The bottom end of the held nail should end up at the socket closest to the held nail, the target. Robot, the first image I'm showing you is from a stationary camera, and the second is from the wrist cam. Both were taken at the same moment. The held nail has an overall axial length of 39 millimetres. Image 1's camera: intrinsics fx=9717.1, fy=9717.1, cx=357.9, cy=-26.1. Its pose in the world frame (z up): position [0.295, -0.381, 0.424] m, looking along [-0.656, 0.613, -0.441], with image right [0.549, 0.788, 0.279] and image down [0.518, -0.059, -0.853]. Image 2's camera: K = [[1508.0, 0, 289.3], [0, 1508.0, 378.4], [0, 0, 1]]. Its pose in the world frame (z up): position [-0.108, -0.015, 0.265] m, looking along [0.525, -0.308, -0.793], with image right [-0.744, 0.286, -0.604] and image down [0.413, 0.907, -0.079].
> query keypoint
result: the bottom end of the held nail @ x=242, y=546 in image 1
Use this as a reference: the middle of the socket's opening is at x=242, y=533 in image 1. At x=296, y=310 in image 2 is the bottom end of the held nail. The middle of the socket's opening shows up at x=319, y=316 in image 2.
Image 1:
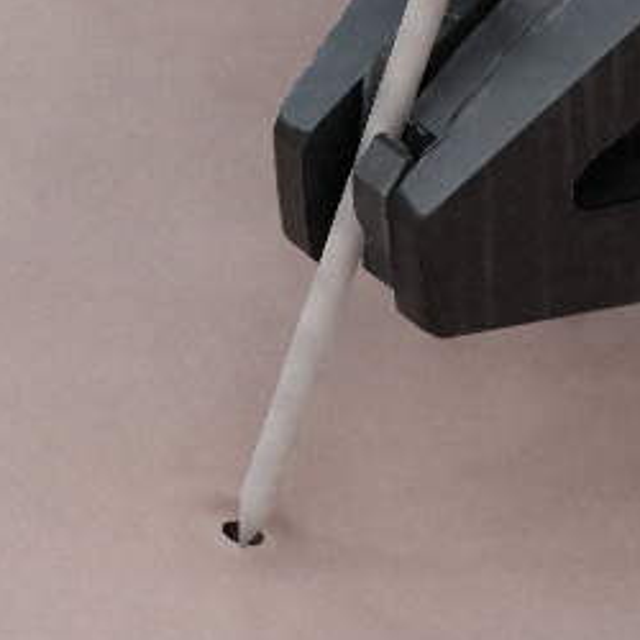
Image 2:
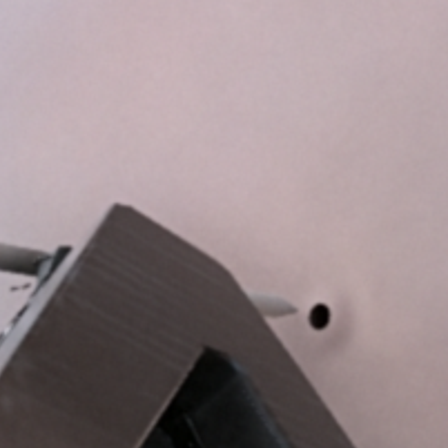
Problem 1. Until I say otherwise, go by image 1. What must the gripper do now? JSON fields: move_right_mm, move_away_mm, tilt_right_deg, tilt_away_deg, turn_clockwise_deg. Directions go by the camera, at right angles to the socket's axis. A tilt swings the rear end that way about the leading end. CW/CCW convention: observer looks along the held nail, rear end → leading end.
{"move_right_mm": -0.2, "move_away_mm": 2.3, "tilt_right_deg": 0, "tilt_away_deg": 1, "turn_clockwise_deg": 0}
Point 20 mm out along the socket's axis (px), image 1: x=343, y=227
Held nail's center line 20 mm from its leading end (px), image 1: x=346, y=243
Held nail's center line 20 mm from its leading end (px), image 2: x=139, y=282
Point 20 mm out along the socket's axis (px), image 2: x=166, y=287
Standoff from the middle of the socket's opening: 0.5 mm
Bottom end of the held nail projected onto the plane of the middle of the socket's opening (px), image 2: x=299, y=311
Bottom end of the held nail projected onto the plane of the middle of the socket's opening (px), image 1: x=240, y=553
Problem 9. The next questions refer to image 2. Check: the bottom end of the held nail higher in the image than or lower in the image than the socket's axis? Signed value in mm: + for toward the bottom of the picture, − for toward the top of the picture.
-0.1
